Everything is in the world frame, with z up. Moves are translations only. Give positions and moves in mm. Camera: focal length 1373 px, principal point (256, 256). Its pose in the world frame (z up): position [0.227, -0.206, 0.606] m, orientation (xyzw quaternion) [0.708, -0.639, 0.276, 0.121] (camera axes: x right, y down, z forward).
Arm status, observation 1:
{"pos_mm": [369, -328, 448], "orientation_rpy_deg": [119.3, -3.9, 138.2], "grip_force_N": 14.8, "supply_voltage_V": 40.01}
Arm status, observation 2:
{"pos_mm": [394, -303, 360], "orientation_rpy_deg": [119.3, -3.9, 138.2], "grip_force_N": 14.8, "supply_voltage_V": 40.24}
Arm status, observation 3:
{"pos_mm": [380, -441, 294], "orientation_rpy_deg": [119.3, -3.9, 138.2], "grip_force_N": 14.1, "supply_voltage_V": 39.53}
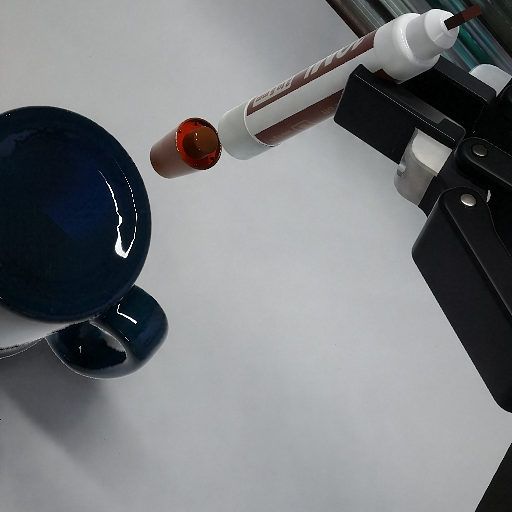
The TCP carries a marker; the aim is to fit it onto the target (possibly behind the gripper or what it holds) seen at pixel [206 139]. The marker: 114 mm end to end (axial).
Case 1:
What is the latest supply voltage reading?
39.53 V
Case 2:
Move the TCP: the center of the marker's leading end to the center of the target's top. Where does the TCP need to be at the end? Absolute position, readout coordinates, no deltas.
[382, -438, 277]
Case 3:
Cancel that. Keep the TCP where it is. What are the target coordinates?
[380, -441, 294]
